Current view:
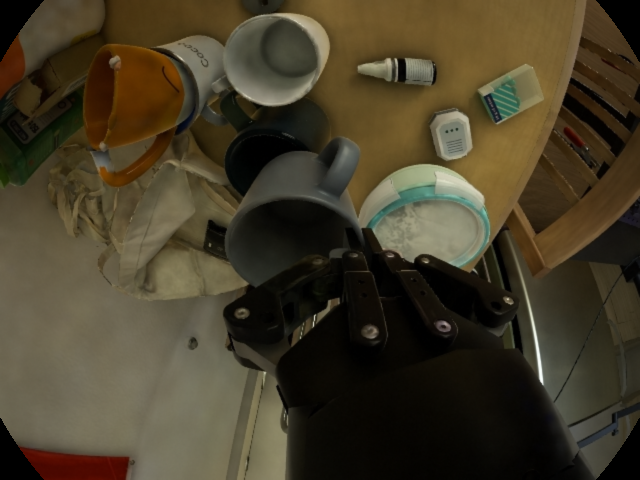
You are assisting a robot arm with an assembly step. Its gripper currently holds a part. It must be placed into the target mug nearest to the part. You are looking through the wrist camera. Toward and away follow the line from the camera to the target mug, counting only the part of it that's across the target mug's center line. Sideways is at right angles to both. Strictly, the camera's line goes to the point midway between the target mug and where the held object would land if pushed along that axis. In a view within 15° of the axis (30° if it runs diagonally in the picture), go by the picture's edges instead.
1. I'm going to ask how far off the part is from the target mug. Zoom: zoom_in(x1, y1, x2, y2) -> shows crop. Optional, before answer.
zoom_in(180, 90, 450, 360)
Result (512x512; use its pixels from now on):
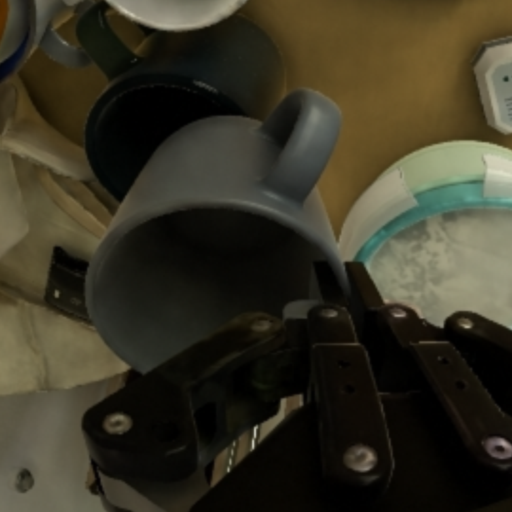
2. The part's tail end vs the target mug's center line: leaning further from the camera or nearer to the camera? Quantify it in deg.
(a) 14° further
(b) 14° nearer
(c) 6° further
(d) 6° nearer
b
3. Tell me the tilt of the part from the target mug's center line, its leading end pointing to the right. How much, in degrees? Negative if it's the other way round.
-4
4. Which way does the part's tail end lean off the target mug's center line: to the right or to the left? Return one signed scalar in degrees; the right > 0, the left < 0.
4
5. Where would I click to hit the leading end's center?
[228, 189]
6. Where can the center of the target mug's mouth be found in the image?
[169, 161]
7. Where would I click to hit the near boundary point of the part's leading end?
[258, 119]
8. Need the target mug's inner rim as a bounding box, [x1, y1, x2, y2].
[90, 86, 254, 222]
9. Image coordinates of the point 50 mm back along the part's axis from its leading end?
[222, 254]
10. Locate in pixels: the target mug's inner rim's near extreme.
[193, 91]
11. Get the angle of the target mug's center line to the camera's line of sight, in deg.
42°
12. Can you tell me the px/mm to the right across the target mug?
2.0
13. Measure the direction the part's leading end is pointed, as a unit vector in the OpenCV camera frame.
[-0.01, -0.65, 0.76]
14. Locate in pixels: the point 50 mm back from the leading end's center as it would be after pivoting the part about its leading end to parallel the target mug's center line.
[204, 271]
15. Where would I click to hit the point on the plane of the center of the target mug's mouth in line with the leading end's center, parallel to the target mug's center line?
[234, 171]
